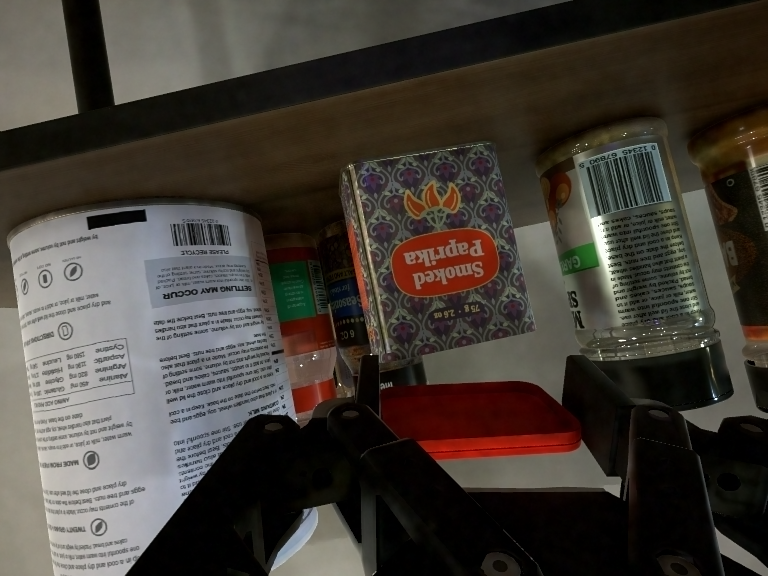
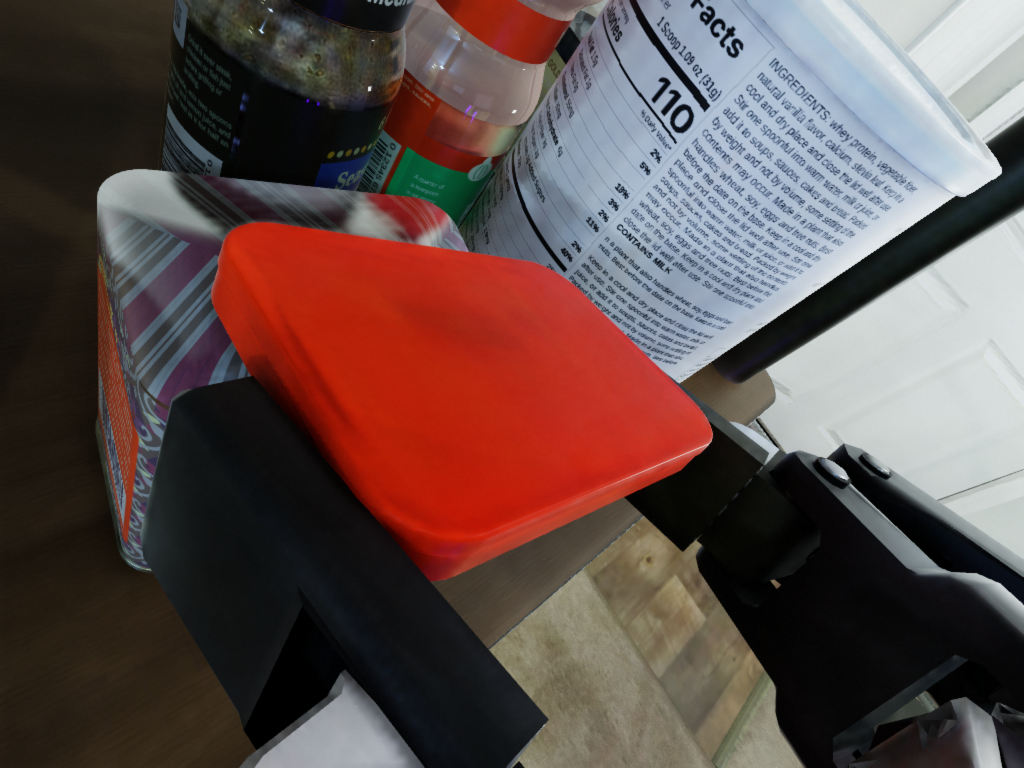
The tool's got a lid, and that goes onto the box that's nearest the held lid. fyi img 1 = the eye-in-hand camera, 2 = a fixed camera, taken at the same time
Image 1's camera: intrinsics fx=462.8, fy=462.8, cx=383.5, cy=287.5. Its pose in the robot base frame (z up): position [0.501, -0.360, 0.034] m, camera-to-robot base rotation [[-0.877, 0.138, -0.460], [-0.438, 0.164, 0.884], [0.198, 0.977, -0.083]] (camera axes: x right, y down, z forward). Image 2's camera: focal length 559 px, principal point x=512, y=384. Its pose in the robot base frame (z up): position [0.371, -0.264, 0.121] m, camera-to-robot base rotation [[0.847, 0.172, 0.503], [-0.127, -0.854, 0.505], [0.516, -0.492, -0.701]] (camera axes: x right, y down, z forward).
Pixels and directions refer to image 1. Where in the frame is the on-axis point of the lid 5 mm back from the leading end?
x=470, y=419
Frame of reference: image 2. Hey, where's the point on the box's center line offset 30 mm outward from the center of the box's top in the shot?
x=404, y=143
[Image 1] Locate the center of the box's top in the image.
x=449, y=345
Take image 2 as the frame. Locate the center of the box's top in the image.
x=337, y=282
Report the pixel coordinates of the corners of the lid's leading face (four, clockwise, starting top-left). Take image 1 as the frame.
x=375, y=386, x=533, y=379, x=591, y=431, x=386, y=442
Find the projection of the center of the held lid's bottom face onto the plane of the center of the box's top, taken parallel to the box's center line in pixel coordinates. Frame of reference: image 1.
x=458, y=349
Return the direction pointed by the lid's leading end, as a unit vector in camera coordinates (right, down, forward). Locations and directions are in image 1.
[-0.01, -0.99, -0.16]
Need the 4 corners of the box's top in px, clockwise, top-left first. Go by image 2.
x=83, y=167, x=440, y=197, x=526, y=368, x=155, y=434
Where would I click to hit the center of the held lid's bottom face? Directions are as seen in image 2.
x=491, y=382
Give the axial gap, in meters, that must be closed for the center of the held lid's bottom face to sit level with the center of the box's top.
0.0197 m
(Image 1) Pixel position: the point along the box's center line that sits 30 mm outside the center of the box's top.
x=465, y=417
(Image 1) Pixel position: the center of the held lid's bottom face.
x=470, y=406
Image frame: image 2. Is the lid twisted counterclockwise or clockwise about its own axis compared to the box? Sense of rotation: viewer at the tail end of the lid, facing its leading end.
Counterclockwise
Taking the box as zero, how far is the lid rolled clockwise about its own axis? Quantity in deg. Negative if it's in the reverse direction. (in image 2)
-2
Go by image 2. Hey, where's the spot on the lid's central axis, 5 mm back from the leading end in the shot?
x=510, y=355
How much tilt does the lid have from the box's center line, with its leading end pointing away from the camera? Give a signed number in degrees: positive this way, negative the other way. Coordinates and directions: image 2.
-17
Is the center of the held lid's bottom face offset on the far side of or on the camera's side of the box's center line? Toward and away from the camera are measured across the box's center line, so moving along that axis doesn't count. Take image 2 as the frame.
Camera's side
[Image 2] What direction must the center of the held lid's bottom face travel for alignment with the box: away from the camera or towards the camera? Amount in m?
0.0177 m away
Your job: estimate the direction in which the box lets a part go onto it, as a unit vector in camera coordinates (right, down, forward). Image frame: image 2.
[-0.52, 0.49, 0.70]
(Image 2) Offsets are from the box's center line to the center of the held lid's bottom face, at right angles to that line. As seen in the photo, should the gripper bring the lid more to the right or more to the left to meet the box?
It should bring it more to the left.
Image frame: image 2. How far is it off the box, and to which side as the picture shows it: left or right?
27.1 mm to the right
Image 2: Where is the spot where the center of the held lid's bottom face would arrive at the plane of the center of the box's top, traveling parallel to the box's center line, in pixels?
x=431, y=443
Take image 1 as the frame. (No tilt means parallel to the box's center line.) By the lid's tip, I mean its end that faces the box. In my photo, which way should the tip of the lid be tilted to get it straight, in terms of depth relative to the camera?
Away from the camera
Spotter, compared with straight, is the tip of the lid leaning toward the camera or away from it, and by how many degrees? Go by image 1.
Toward the camera, 13°
